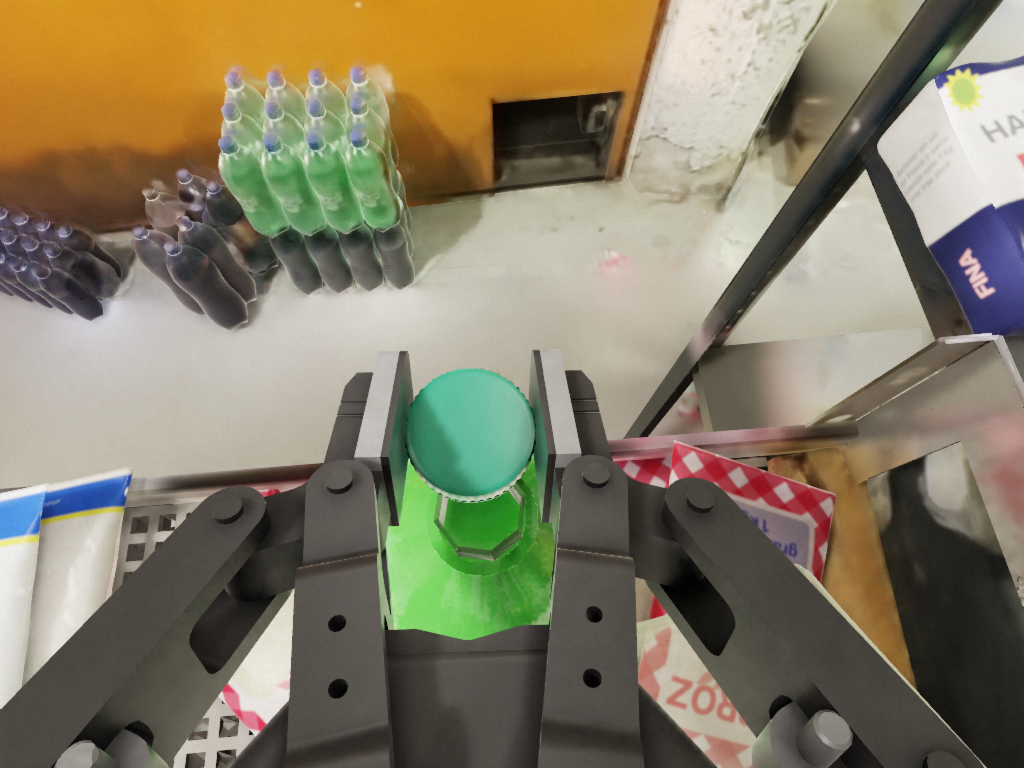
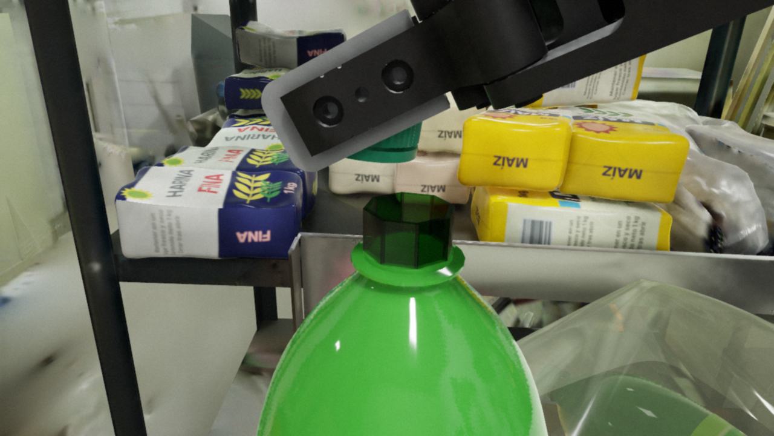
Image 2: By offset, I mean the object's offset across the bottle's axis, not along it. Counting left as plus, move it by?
-14.3 mm

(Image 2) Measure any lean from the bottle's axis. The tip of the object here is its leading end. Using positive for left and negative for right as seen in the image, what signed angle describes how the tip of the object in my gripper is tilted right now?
9°
